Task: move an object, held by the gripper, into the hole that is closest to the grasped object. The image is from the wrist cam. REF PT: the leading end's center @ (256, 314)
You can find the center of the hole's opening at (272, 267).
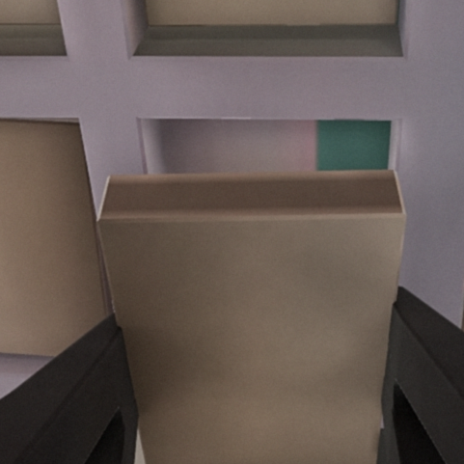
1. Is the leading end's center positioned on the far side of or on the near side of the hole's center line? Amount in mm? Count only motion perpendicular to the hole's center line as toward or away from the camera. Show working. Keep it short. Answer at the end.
Leading end at (256, 314), hole at (272, 267)
Gap along the axis ≈ 19.1 mm
Pushed straight in, it lands at (266, 242)
Its miss has a component of 24.6 px to the near side
Scale that way ≈ 4.71 px/mm
Offset = 24.6 / 4.71 = 5.2 mm
=> near side, 5.2 mm
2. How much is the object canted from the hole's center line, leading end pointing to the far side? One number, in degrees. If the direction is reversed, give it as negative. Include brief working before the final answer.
If it were straight, the object would be seen about 40° from end-on
It's seen about 45° from end-on
Its tail end leans 45 - 40 = 5° to the far side, so its leading end points to the near side
=> -5
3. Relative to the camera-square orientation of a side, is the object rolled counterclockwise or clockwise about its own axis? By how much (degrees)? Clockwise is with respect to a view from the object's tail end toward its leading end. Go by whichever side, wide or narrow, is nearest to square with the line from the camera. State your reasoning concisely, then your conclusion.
Across its leading end, its midline runs from (133, 316) to (381, 312)
Square to the camera, that would run from (132, 314) to (380, 314)
So it's rolled about 2° counterclockwise
=> counterclockwise, 2°
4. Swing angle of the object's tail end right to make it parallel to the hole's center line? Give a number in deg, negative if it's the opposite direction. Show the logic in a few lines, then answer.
Leading end at (256, 314)
10 mm back along its center line: (256, 364)
If it were straight, that would be at (251, 359)
The difference has a component of 6.2 px right
At about 7.08 px/mm, that's 6.2 / 7.08 = 0.9 mm
Its tail end leans asin(0.9 / 10) = 5° that way, so its leading end points left
=> -5
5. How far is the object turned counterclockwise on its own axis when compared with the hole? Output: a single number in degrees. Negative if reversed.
-1
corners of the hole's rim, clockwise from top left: (137, 118), (400, 119), (379, 387), (173, 381)
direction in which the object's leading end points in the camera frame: [0.00, -0.66, 0.75]
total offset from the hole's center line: 5.4 mm
